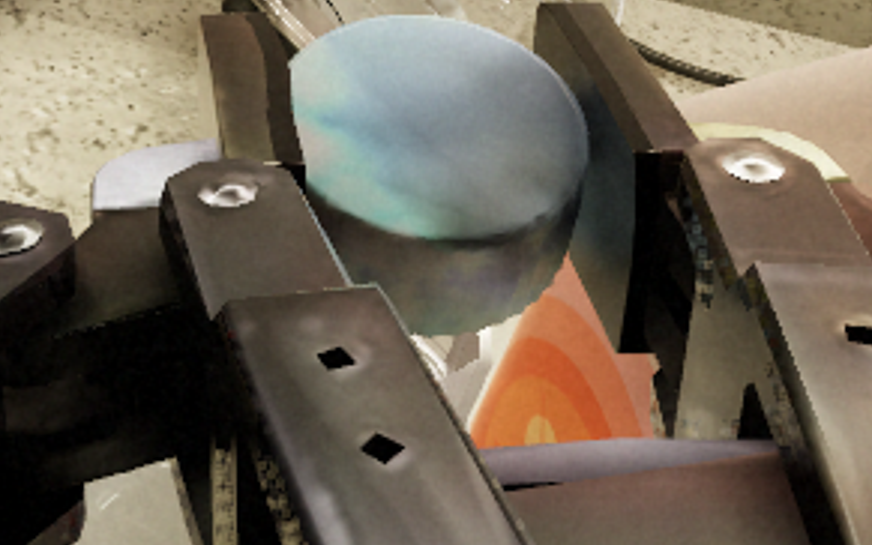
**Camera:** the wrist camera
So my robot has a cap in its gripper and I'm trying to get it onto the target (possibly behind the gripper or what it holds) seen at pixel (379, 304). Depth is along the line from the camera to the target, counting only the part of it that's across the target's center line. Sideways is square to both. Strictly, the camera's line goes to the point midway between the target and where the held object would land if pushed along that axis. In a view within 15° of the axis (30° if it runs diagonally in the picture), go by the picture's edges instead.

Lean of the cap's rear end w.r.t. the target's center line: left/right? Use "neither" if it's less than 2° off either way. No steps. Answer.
left
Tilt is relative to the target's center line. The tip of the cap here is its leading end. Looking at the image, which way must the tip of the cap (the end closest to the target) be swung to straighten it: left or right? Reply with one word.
left
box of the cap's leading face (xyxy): [259, 100, 567, 340]
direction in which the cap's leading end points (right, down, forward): [-0.01, 0.74, 0.67]
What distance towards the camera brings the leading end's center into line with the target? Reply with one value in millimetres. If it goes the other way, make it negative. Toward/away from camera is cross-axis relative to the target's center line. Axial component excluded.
0.3
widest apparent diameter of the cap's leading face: 311 px
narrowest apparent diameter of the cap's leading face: 235 px
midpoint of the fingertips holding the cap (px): [391, 90]
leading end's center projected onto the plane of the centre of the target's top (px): [377, 301]
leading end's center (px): [412, 211]
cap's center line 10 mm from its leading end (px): [423, 147]
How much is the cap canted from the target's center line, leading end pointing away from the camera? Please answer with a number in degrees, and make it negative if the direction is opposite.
13
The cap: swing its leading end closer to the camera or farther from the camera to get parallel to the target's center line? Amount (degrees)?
closer, 13°
